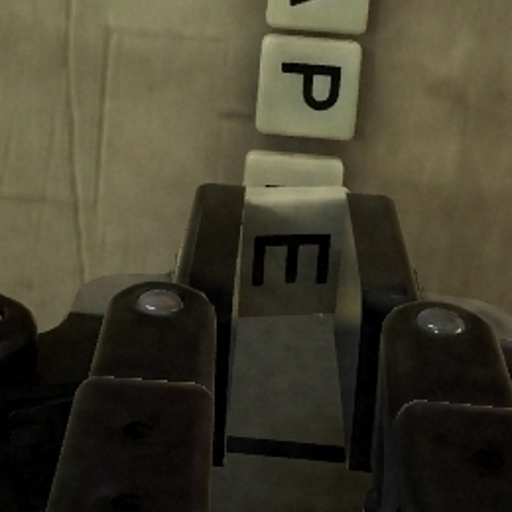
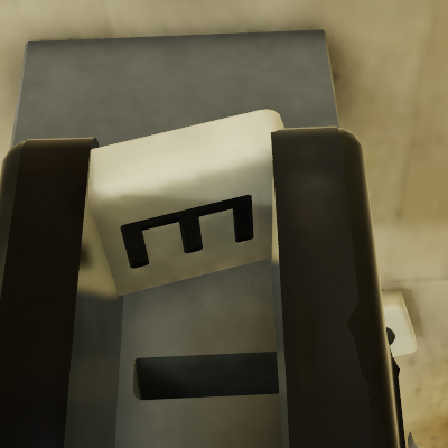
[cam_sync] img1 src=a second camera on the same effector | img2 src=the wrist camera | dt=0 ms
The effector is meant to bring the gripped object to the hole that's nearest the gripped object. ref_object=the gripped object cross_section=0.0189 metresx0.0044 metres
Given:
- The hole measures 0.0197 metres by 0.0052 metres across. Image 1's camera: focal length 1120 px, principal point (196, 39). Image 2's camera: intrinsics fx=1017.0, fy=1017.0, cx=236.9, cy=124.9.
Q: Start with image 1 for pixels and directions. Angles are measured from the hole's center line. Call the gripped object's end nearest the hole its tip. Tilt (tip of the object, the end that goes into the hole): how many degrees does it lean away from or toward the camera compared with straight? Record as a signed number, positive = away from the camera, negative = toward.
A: 9°
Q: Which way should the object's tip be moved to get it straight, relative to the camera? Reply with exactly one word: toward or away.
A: toward
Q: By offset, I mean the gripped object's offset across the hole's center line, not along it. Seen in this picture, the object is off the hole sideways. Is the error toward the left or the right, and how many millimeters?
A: Toward the left, 2.8 mm
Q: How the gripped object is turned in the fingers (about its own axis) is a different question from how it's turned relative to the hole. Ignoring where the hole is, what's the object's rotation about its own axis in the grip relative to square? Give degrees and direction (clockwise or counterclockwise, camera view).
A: 13° counterclockwise
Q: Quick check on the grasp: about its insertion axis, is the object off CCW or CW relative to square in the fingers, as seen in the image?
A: CCW
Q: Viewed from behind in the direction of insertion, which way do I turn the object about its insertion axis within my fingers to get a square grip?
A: Clockwise
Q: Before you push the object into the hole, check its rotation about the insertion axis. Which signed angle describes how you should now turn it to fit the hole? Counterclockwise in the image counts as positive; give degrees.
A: -12°
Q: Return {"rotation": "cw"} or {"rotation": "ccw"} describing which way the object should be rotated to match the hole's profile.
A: {"rotation": "cw"}
